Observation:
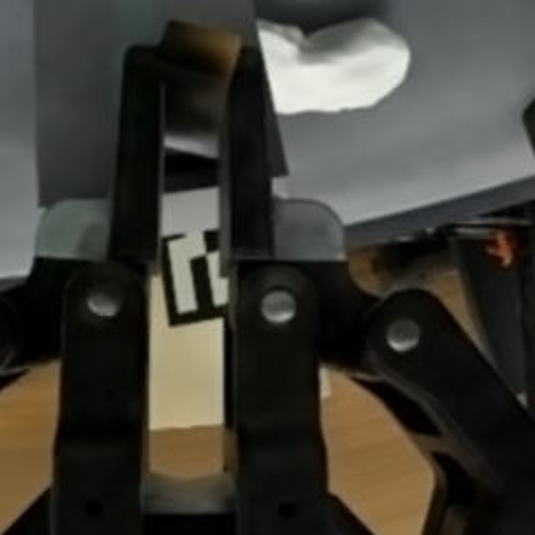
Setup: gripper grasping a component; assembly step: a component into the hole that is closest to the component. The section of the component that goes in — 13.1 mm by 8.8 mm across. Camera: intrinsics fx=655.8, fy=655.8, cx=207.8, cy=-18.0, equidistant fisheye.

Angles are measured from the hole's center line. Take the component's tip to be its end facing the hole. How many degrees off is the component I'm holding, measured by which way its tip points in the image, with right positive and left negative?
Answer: -4°
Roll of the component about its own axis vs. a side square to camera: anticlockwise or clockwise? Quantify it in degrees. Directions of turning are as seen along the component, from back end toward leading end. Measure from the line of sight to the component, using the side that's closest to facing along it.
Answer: Clockwise, 11°
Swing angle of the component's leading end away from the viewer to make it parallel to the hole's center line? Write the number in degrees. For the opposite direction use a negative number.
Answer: 6
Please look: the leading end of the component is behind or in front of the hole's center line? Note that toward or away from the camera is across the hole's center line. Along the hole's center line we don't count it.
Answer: Behind
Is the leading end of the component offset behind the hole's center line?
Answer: Yes
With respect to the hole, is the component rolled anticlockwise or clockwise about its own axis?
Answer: Clockwise
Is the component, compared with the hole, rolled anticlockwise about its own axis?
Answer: No
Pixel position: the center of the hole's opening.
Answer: x=192, y=146
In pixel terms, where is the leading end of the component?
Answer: x=192, y=133
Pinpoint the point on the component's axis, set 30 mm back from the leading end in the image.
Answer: x=199, y=53
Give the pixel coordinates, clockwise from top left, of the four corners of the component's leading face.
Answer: x=168, y=108, x=228, y=123, x=218, y=159, x=156, y=143
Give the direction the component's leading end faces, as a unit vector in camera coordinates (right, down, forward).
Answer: [-0.06, 0.64, 0.76]
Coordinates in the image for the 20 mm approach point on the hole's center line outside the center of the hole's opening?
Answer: x=190, y=109
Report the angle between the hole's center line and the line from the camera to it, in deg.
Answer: 20°
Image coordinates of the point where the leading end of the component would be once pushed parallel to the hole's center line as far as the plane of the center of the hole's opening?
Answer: x=192, y=138
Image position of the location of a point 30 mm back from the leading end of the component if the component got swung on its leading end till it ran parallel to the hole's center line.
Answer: x=188, y=70
